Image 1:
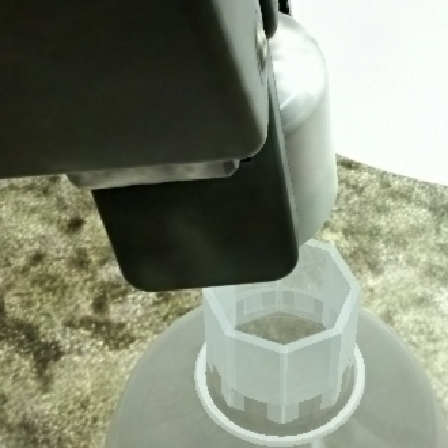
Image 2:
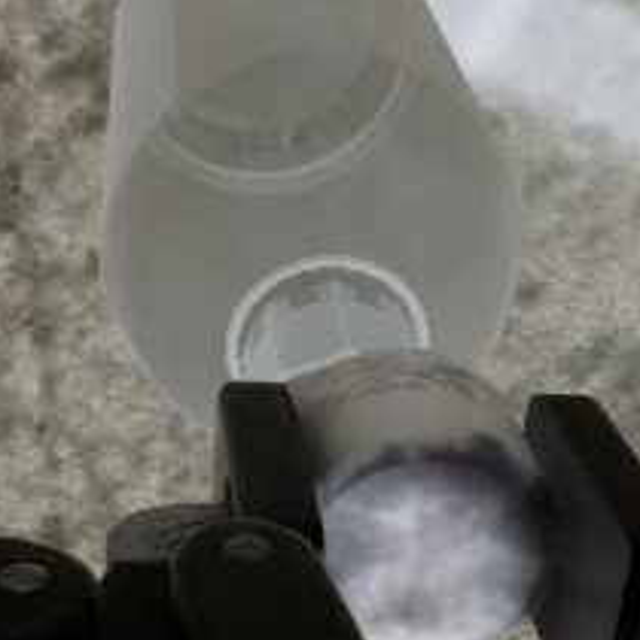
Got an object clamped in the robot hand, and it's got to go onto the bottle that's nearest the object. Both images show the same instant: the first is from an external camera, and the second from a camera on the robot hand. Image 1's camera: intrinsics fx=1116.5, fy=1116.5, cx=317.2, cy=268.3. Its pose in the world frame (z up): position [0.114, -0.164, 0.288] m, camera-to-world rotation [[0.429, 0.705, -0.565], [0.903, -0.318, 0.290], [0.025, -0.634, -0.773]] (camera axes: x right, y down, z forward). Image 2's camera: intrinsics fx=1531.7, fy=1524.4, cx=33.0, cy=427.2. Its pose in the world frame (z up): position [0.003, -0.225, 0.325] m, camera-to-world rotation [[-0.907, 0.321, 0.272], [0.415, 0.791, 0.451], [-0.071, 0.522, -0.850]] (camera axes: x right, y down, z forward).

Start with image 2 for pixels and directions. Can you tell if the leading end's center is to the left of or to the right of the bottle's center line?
right

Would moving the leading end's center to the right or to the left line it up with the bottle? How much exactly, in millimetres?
left, 4.6 mm

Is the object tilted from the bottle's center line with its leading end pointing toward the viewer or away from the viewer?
away

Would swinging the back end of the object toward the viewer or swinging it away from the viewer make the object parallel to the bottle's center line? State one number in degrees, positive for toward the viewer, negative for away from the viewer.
-5

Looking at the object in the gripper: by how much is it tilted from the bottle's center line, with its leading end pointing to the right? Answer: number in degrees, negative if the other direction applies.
-2

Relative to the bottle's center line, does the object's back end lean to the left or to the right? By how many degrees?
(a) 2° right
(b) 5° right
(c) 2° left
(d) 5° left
a

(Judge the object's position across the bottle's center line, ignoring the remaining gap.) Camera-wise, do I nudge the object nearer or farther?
farther

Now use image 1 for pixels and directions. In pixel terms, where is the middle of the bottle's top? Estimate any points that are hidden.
(282, 288)

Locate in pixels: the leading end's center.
(233, 190)

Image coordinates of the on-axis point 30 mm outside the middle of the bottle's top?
(282, 141)

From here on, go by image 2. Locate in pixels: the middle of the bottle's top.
(342, 429)

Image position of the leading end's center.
(390, 463)

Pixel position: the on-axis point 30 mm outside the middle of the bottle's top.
(370, 572)

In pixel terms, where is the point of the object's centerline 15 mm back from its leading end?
(412, 527)

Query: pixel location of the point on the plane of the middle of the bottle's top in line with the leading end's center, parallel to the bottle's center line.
(371, 384)

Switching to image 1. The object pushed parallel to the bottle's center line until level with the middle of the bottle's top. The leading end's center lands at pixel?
(237, 273)

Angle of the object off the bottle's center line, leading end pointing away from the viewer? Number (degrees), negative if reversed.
-1

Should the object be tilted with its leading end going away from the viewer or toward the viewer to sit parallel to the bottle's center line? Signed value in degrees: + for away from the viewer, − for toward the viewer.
1
